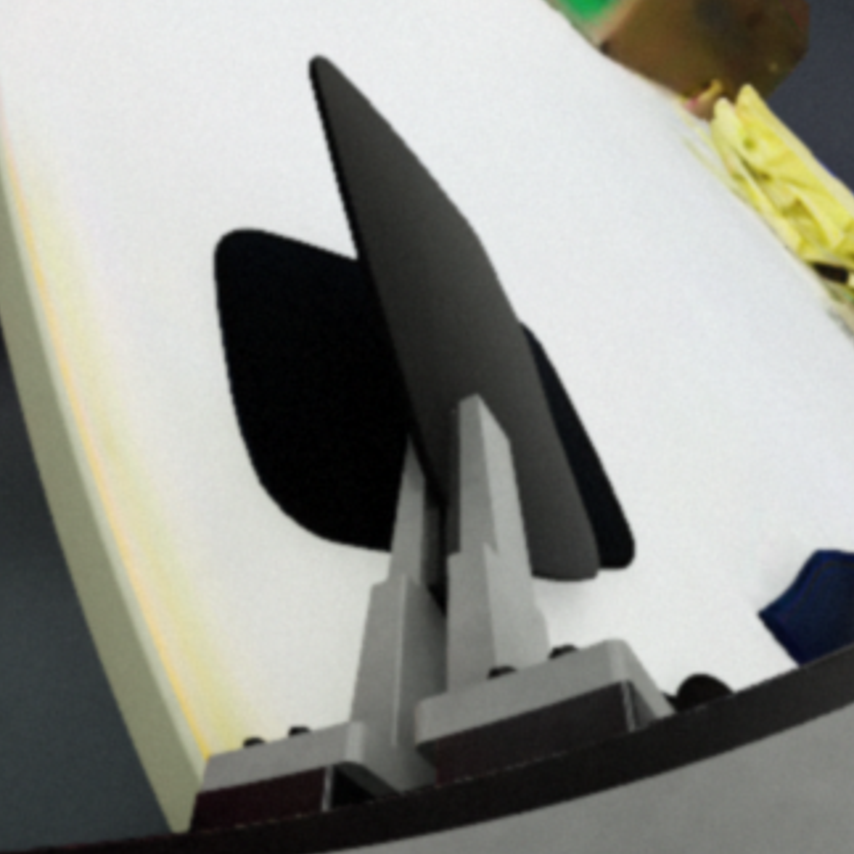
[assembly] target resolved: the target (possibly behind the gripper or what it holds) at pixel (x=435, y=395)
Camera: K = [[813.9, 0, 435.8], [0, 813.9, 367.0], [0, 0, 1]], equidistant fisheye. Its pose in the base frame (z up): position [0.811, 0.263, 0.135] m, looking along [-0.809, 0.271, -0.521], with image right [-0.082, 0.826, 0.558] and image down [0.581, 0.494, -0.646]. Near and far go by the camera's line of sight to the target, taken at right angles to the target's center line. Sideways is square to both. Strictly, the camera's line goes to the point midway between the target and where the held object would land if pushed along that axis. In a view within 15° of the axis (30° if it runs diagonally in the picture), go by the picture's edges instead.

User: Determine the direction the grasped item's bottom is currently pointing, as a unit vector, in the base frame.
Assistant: [0.08, -0.43, -0.90]
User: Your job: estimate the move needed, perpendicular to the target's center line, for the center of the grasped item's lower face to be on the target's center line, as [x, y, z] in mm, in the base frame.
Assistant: [-17.2, 10.3, 0.0]
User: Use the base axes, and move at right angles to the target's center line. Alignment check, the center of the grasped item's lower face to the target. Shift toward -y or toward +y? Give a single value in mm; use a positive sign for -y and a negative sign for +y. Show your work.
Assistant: Move to the right ≈ 4.0 mm, along [0.33, 0.94, 0.00]
Move further from the camera ≈ 19.6 mm, along [-0.94, 0.33, 0.00]
y: 4.0 × 0.94 + 19.6 × 0.33 = 10.2 mm
Answer: -10.2
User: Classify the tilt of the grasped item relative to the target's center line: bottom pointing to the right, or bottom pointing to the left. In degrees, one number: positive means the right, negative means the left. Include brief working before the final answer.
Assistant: Bottom at (468, 335)
10 mm back along its center line: (502, 319)
If it were straight, that would be at (490, 309)
The difference has a component of 14.9 px to the right
At about 3.95 px/mm, that's 14.9 / 3.95 = 3.8 mm
Its tail end leans asin(3.8 / 10) = 22° that way, so its bottom points to the left
Answer: -22
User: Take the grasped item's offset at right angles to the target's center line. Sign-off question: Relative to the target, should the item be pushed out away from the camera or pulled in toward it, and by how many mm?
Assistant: Out away from the camera, 19.6 mm
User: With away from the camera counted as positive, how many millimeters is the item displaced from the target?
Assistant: -19.6 mm
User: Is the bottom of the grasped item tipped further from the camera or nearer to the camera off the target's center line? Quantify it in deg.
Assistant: nearer, 13°
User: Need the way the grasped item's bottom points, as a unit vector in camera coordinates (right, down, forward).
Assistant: [-0.86, 0.42, 0.29]
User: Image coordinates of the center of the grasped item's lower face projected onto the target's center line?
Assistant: (501, 320)
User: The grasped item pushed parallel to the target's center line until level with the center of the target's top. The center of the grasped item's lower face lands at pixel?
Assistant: (399, 414)
